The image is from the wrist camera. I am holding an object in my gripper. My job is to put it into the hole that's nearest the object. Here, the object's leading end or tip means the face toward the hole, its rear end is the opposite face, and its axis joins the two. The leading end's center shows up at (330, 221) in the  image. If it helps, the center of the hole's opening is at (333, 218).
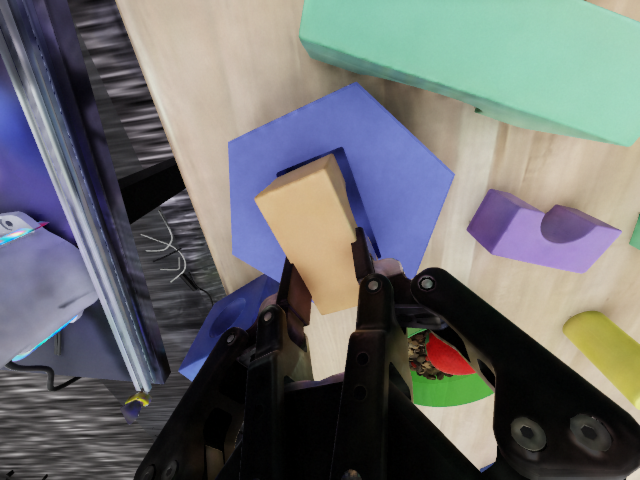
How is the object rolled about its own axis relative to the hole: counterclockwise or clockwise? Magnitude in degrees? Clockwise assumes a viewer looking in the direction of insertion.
3° counterclockwise

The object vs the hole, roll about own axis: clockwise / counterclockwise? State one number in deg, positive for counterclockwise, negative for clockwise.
+3

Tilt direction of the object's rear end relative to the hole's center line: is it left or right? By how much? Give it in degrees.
6° left

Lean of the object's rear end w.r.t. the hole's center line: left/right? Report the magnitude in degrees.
6° left

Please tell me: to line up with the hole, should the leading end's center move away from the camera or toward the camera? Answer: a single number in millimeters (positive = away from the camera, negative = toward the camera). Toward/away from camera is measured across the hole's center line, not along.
+0.9
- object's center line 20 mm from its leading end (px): (326, 235)
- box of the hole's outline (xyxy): [275, 145, 382, 275]
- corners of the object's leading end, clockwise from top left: (275, 178), (332, 151), (379, 261), (328, 277)
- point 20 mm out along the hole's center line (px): (333, 232)
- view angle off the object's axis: 24°
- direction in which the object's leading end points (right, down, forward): [0.14, -0.45, 0.88]
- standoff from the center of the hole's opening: 6.1 mm
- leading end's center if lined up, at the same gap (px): (333, 222)
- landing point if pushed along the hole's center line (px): (330, 217)
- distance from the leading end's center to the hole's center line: 2.1 mm
